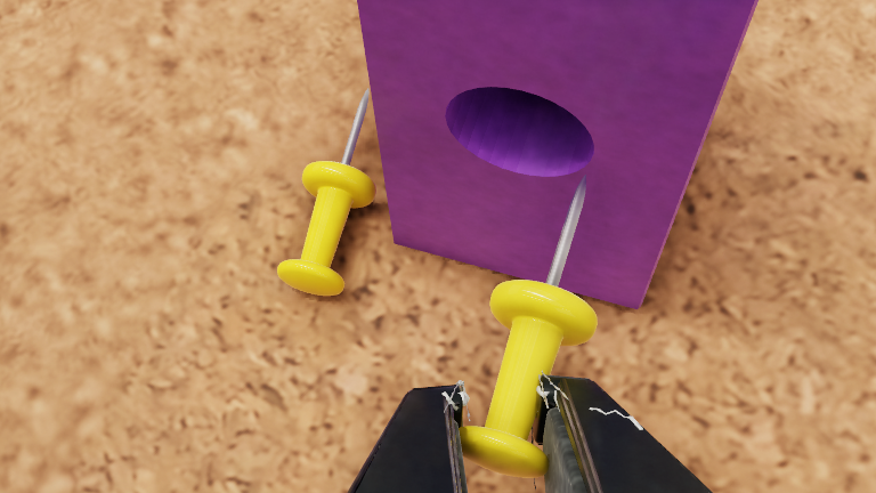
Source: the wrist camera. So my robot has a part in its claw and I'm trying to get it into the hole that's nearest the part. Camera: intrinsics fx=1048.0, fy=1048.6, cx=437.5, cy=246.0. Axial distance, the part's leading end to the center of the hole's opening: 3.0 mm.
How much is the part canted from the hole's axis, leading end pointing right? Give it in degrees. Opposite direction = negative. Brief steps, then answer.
Leading end at (585, 174)
20 mm back along its center line: (511, 414)
If it were straight, that would be at (516, 414)
The difference has a component of 4.3 px left
At about 14.41 px/mm, that's 4.3 / 14.41 = 0.3 mm
Its tail end leans asin(0.3 / 20) = 1° that way, so its leading end points right
=> +1
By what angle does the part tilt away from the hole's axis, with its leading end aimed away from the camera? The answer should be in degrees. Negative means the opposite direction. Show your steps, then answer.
Leading end at (585, 174)
20 mm back along its center line: (511, 414)
If it were straight, that would be at (516, 414)
The difference has a component of 1.1 px farther from the camera
At about 4.13 px/mm, that's 1.1 / 4.13 = 0.3 mm
Its tail end leans asin(0.3 / 20) = 1° that way, so its leading end points closer to the camera
=> -1
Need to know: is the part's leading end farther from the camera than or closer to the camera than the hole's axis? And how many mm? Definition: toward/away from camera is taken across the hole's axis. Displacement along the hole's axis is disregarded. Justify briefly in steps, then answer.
Leading end at (585, 174), hole at (518, 134)
Gap along the axis ≈ 3.0 mm
Pushed straight in, it lands at (595, 142)
Its miss has a component of 13.7 px closer to the camera
Scale that way ≈ 6.6 px/mm
Offset = 13.7 / 6.6 = 2.1 mm
=> Closer, 2.1 mm
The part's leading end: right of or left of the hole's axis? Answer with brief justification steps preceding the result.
Leading end at (585, 174), hole at (518, 134)
Gap along the axis ≈ 3.0 mm
Pushed straight in, it lands at (595, 142)
Its miss has a component of 75.4 px right
Scale that way ≈ 12.58 px/mm
Offset = 75.4 / 12.58 = 6.0 mm
=> Right
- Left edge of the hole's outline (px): (445, 112)
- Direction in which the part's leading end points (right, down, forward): [0.31, -0.86, 0.39]
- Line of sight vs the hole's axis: 59°
